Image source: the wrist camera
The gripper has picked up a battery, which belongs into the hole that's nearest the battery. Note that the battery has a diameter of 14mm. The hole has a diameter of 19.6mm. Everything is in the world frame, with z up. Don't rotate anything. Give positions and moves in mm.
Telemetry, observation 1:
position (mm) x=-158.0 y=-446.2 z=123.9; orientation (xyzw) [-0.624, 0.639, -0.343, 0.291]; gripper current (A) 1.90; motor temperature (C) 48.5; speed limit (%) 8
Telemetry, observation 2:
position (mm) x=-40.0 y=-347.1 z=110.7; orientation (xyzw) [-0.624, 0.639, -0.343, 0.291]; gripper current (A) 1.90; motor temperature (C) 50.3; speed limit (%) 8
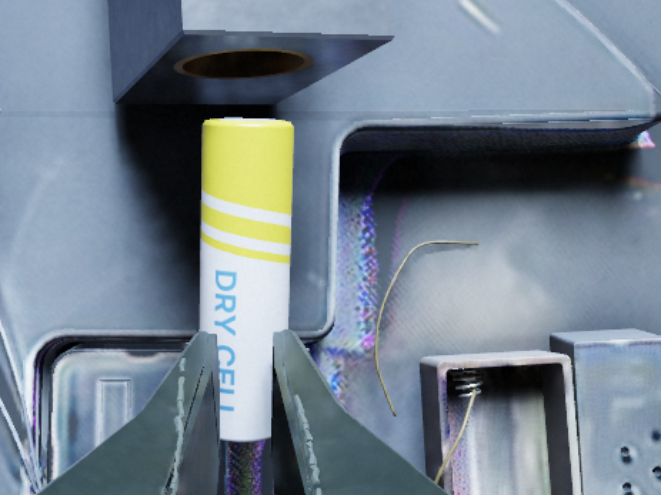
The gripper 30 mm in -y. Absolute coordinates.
x=-40.0 y=-377.1 z=110.7
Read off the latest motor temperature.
50.3 C
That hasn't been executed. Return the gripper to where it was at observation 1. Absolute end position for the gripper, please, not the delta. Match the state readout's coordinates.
x=-158.0 y=-446.2 z=123.9
